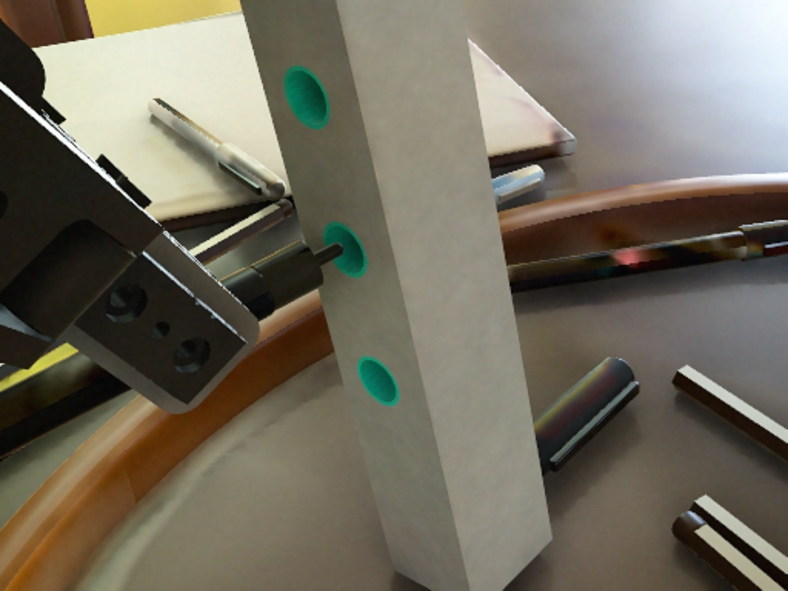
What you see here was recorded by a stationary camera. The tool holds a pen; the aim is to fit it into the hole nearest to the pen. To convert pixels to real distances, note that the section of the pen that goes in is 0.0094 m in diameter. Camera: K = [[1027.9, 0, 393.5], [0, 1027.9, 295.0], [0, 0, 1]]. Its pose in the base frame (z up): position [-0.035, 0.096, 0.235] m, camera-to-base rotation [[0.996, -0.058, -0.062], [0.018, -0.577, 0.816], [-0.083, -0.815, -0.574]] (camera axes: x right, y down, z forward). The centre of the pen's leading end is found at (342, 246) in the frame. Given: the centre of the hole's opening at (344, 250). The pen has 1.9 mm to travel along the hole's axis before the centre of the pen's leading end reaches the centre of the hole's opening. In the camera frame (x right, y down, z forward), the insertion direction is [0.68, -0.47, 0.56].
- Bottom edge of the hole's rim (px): (359, 272)
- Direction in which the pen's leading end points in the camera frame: [0.81, -0.45, 0.37]
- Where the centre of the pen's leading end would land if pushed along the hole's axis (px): (349, 242)
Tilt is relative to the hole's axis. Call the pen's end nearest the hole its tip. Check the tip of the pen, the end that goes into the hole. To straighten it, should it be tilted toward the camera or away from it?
Away from it
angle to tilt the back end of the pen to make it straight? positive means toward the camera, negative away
+13°
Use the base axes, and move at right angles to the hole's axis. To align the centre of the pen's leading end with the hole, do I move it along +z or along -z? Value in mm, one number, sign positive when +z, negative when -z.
-2.3
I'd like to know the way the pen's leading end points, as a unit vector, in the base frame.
[0.81, 0.58, 0.08]
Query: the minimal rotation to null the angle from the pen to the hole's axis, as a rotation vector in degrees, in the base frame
[-4, 3, 12]
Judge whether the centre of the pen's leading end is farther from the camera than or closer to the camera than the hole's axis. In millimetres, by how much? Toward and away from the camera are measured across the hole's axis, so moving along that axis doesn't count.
Closer, 2.7 mm
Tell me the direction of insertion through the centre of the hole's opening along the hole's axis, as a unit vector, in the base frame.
[0.67, 0.74, 0.00]
